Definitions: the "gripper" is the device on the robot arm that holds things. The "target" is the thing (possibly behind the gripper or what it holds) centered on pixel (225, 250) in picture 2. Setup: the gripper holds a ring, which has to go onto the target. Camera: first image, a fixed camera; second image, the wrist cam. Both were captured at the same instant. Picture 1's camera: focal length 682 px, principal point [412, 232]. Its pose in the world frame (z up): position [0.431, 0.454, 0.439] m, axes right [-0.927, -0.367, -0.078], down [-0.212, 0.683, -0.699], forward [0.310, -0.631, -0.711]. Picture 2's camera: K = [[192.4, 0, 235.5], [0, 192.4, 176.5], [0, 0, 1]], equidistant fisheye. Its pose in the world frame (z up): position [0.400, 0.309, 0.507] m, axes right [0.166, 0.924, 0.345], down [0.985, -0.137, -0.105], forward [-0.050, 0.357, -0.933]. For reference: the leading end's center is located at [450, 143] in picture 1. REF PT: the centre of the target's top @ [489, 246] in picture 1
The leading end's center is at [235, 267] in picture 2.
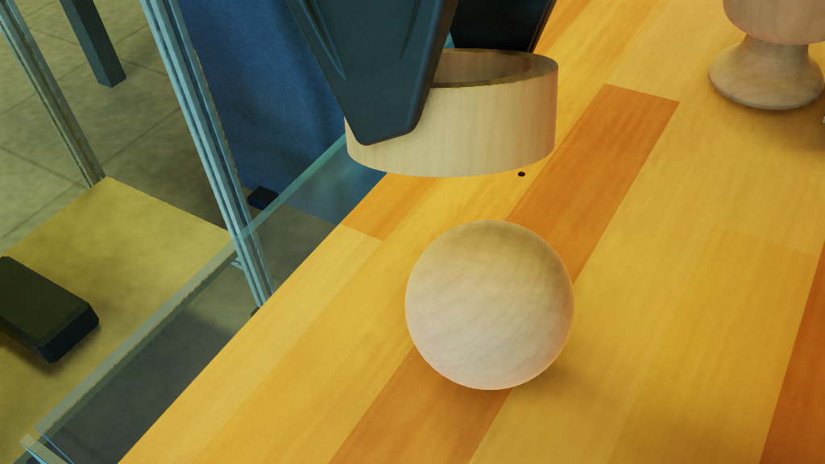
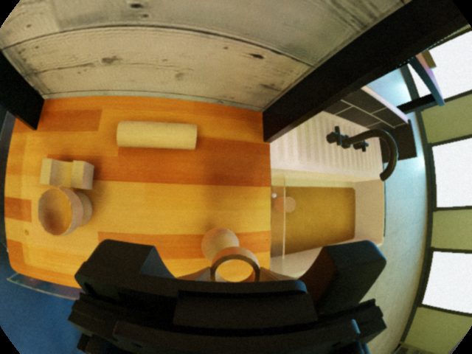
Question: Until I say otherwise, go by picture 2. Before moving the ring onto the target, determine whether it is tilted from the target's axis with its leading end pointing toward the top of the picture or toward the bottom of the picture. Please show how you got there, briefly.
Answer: Leading end at [235, 267]
10 mm back along its center line: [235, 273]
If it were straight, that would be at [239, 271]
The difference has a component of 1.8 px toward the bottom of the picture
At about 1.08 px/mm, that's 1.8 / 1.08 = 1.7 mm
Its rear end leans asin(1.7 / 10) = 10° that way, so its leading end points toward the top of the picture
Answer: up
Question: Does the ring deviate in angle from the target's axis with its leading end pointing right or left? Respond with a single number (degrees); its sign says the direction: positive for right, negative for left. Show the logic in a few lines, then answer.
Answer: Leading end at [235, 267]
10 mm back along its center line: [235, 273]
If it were straight, that would be at [239, 271]
The difference has a component of 3.8 px left
At about 1.15 px/mm, that's 3.8 / 1.15 = 3.3 mm
Its rear end leans asin(3.3 / 10) = 19° that way, so its leading end points right
Answer: 19
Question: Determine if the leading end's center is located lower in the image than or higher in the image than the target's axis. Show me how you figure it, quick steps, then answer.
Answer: Leading end at [235, 267], target at [225, 250]
Gap along the axis ≈ 26.0 mm
Pushed straight on, it lands at [226, 258]
Its miss has a component of 8.2 px toward the bottom of the picture
Scale that way ≈ 0.94 px/mm
Offset = 8.2 / 0.94 = 8.7 mm
Answer: lower
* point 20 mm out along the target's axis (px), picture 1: [489, 178]
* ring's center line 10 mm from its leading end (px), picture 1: [449, 93]
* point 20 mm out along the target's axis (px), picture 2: [232, 256]
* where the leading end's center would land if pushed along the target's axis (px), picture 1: [454, 234]
